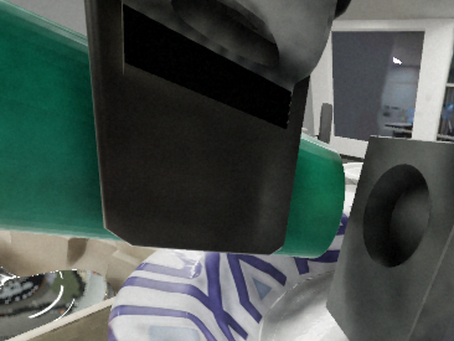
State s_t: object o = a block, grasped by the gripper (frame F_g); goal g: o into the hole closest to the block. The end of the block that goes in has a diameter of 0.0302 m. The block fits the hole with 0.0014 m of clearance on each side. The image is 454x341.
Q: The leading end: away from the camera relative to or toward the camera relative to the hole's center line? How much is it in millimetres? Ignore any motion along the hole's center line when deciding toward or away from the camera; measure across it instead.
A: 4.0 mm away
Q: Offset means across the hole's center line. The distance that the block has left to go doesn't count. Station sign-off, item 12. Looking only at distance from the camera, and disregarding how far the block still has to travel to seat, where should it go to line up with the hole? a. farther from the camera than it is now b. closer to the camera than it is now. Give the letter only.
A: b
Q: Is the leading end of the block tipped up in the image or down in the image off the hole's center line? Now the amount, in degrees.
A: 0.3° down
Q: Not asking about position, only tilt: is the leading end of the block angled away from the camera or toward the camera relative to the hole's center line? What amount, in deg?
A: 1.0° away
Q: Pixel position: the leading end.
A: (318, 204)
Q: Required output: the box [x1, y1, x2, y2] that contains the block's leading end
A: [298, 146, 346, 258]
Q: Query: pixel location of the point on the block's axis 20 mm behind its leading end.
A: (230, 181)
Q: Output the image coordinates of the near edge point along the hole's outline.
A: (426, 226)
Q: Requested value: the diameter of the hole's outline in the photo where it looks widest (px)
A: 105
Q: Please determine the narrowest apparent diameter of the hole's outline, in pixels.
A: 64
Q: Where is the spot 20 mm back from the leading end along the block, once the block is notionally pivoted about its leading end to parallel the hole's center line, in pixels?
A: (230, 182)
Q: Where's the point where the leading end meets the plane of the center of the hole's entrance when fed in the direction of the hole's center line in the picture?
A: (382, 220)
